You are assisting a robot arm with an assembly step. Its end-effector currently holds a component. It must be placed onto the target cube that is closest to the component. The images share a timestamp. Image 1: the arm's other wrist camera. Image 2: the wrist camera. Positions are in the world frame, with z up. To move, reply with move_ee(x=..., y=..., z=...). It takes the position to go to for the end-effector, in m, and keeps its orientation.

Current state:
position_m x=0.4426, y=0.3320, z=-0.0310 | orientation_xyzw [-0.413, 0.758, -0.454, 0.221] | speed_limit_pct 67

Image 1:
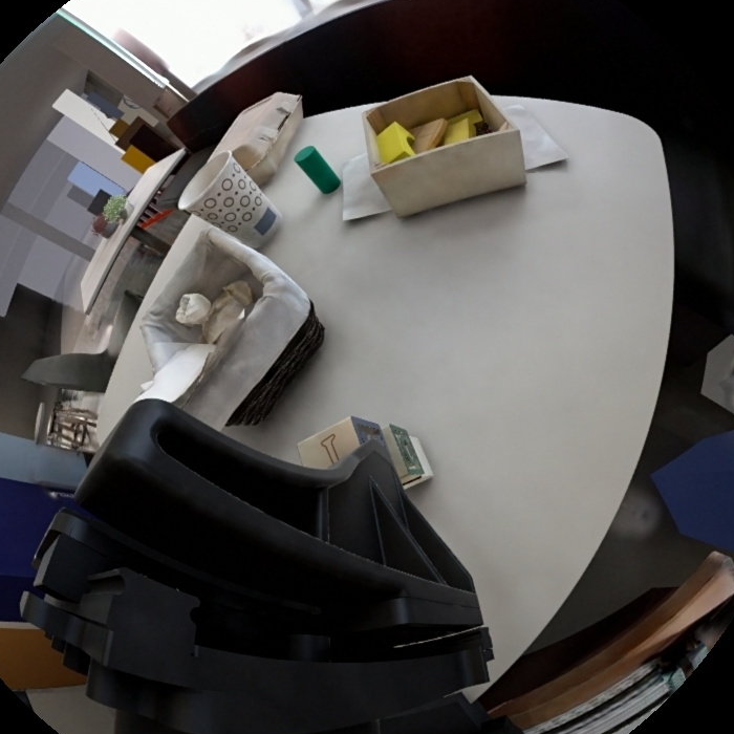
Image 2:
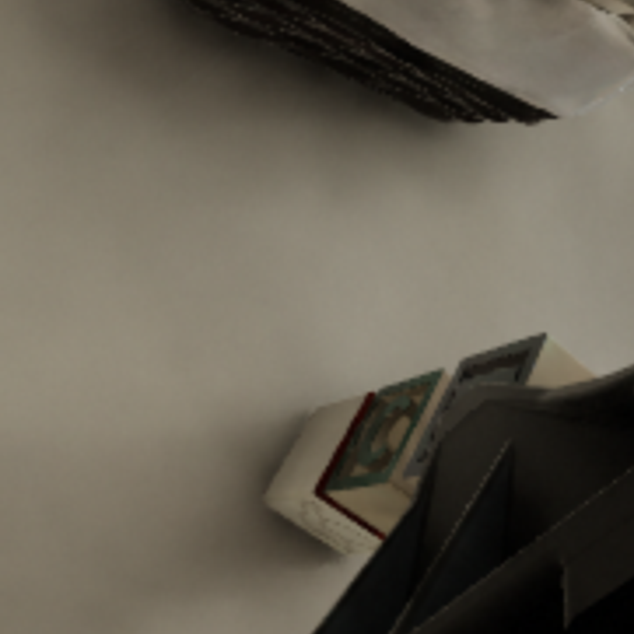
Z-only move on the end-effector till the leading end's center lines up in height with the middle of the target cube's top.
move_ee(x=0.4426, y=0.3320, z=-0.0414)
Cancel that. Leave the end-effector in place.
move_ee(x=0.4426, y=0.3320, z=-0.0310)
